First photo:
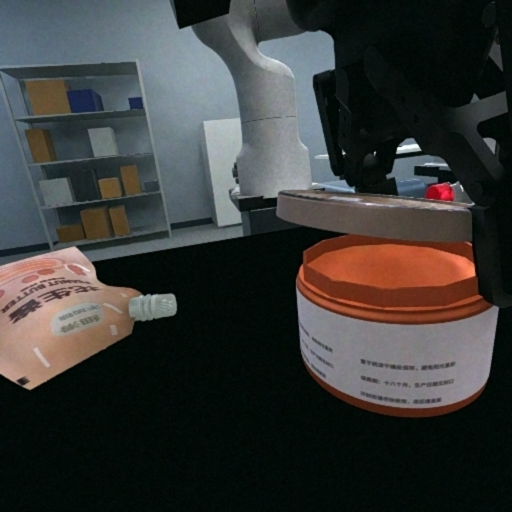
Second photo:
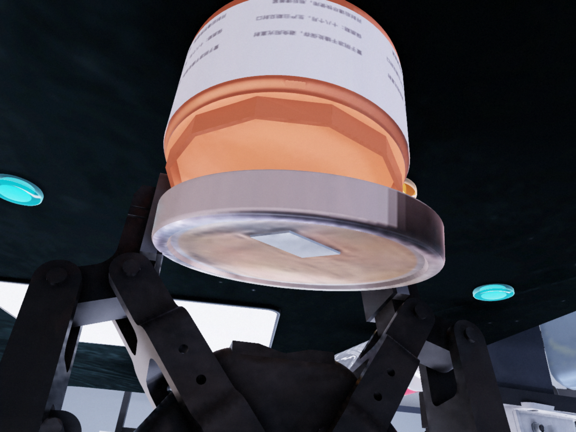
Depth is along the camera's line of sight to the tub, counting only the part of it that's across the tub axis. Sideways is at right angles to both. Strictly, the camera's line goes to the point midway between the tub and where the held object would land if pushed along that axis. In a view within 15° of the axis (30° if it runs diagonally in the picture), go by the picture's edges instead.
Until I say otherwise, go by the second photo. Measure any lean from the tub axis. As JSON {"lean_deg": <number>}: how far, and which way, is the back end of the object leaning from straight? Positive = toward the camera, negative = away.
{"lean_deg": -10}
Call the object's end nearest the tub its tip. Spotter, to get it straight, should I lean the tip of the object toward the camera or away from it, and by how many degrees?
Away from the camera, 10°
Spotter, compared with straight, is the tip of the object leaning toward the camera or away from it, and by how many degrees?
Toward the camera, 10°
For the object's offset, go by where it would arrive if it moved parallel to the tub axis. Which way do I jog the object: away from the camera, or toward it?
away
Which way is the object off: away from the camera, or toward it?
toward
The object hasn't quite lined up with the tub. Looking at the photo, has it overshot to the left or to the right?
It has overshot to the right.
